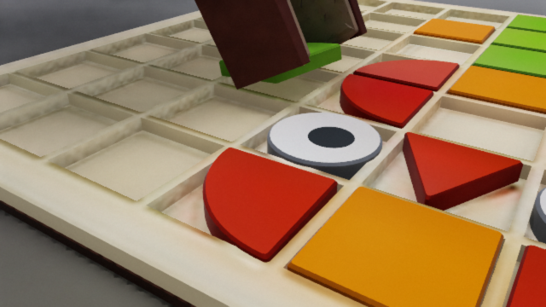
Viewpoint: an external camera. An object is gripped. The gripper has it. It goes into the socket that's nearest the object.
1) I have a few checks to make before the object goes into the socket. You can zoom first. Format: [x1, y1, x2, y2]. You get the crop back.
[190, 0, 410, 220]
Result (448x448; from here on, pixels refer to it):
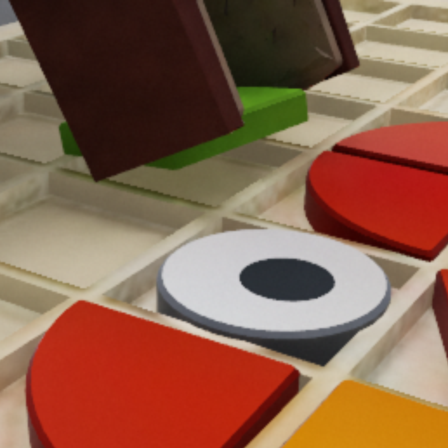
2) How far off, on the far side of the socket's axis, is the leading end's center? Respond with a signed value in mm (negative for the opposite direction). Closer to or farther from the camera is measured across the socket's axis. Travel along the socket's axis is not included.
-0.4
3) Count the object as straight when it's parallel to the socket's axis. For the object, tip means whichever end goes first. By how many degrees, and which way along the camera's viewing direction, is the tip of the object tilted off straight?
6° toward the camera
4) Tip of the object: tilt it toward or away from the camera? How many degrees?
Away, 6°
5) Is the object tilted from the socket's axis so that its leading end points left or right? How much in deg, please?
9° right
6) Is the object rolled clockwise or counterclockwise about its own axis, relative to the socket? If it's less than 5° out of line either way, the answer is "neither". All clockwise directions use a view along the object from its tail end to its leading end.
Clockwise
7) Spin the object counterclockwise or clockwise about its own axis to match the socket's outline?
Counterclockwise
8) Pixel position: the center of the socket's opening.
(183, 158)
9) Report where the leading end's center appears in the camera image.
(184, 137)
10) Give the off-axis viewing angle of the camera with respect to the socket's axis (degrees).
70
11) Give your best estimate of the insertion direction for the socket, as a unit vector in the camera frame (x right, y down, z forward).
[-0.01, 0.87, 0.49]
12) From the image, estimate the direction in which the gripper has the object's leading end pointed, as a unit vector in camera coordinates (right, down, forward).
[0.15, 0.91, 0.38]
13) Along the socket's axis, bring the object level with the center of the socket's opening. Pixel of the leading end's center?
(183, 159)
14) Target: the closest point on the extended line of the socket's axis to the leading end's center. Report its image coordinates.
(184, 136)
